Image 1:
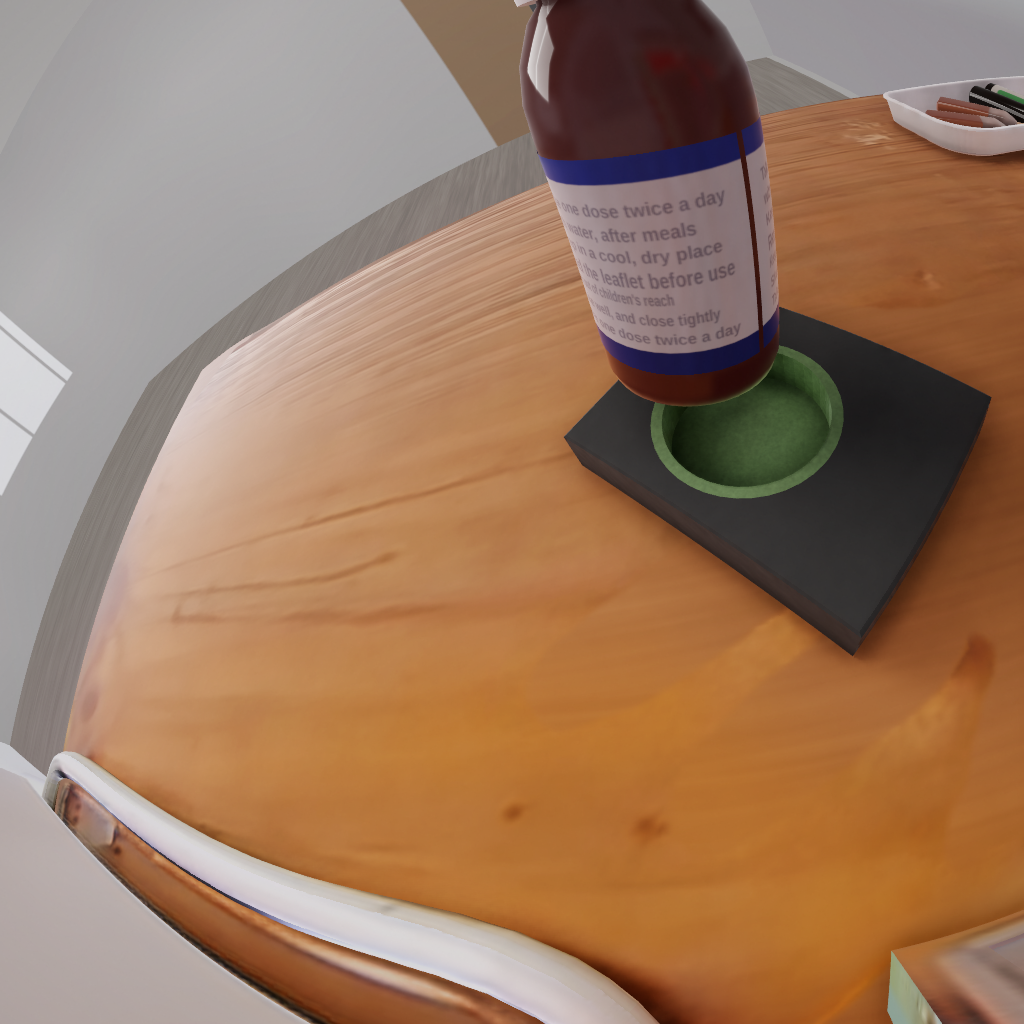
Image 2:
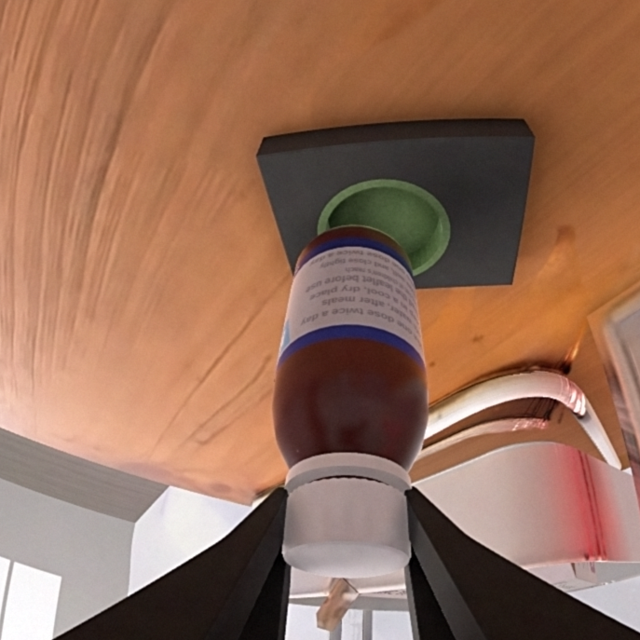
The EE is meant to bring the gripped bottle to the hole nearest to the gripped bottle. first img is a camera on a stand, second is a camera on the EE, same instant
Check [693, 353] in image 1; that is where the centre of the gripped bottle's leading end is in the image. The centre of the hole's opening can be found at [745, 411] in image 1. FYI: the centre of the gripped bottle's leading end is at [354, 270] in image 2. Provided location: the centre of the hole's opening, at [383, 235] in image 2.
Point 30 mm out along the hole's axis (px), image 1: [727, 330]
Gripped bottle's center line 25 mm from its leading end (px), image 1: [680, 270]
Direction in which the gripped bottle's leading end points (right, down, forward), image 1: [0.34, 0.57, 0.74]
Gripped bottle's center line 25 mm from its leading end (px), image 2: [352, 312]
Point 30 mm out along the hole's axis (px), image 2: [385, 286]
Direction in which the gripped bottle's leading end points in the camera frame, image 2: [0.01, -0.72, 0.69]
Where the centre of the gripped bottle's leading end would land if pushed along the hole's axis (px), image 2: [355, 240]
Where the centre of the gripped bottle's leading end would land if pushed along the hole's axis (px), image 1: [707, 399]
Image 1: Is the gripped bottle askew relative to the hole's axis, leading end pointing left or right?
Left
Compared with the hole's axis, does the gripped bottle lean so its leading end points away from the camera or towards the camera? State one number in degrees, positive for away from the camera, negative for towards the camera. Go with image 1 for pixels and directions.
-5
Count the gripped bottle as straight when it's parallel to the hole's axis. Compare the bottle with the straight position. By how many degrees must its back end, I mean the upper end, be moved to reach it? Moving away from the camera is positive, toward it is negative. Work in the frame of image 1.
-5°
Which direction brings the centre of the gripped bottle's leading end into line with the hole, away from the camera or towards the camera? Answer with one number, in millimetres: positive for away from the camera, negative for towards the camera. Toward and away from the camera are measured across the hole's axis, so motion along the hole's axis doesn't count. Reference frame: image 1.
-7.5
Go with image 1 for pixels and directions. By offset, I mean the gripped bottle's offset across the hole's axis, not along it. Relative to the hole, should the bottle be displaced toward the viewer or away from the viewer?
Toward the viewer
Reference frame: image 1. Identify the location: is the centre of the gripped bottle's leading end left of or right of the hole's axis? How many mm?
9.7 mm left
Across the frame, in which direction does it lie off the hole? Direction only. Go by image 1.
left
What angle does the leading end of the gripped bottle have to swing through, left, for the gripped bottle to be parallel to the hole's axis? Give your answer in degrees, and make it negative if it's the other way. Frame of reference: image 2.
-1
